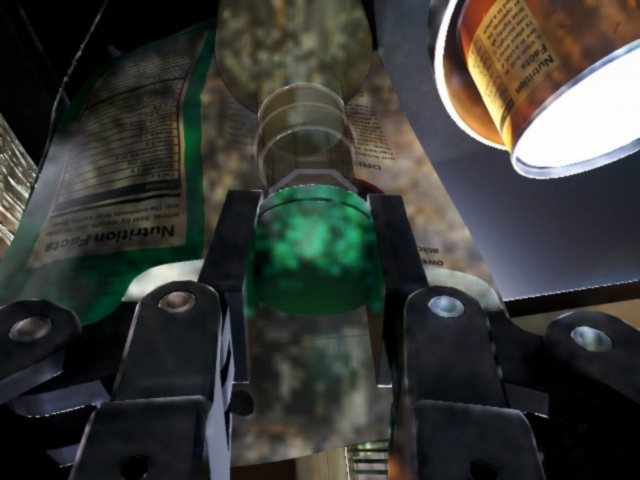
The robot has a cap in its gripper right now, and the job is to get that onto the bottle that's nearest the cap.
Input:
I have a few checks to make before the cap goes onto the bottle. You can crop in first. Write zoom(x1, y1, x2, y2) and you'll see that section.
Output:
zoom(230, 100, 430, 300)
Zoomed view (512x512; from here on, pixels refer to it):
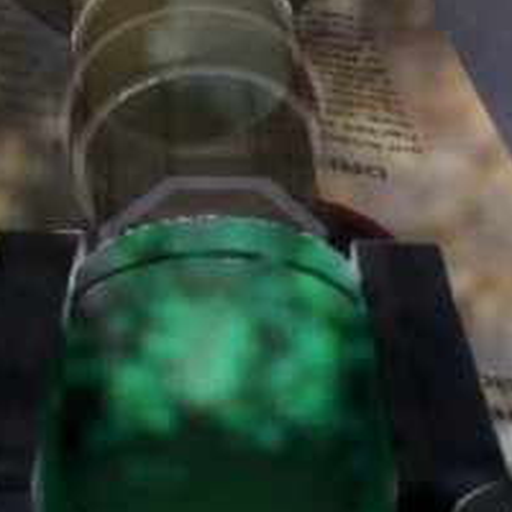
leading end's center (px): x=217, y=305
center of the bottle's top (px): x=210, y=264
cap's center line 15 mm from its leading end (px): x=214, y=466
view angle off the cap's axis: 57°
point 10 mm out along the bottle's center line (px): x=220, y=349
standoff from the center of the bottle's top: 5.1 mm
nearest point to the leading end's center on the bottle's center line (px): x=215, y=305
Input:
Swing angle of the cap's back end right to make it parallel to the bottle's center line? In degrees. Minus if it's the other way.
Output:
7
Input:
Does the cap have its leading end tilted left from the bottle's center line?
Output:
no
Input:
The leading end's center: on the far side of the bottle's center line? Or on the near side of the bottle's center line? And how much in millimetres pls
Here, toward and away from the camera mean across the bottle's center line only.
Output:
0.0 mm
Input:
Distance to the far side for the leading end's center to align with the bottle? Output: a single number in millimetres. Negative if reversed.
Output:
0.0
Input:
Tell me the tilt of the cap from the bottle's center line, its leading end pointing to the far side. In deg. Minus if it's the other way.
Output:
-11
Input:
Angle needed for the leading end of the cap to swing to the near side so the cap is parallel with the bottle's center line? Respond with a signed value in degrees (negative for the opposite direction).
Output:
-11
